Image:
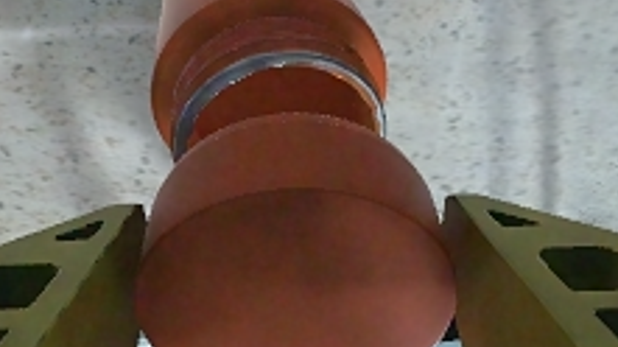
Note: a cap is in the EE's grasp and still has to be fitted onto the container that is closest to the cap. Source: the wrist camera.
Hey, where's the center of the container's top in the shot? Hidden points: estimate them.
(283, 148)
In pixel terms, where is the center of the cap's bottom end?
(292, 223)
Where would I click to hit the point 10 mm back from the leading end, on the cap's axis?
(294, 268)
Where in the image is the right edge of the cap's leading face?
(427, 205)
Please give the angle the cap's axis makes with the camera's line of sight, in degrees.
46
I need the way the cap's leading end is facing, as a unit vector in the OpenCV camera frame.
[-0.02, -0.47, 0.88]
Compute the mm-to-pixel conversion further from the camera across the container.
4.1
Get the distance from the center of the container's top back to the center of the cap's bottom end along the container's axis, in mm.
9
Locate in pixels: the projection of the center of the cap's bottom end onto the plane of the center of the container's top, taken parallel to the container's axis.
(285, 188)
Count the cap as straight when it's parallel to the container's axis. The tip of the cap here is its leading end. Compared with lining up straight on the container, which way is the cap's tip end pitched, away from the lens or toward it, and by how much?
Away from the lens, 2°
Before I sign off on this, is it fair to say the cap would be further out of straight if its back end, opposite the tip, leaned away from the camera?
No
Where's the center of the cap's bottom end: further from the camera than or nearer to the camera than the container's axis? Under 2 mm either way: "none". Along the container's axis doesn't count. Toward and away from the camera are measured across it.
Further
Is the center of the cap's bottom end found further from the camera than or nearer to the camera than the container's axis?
Further
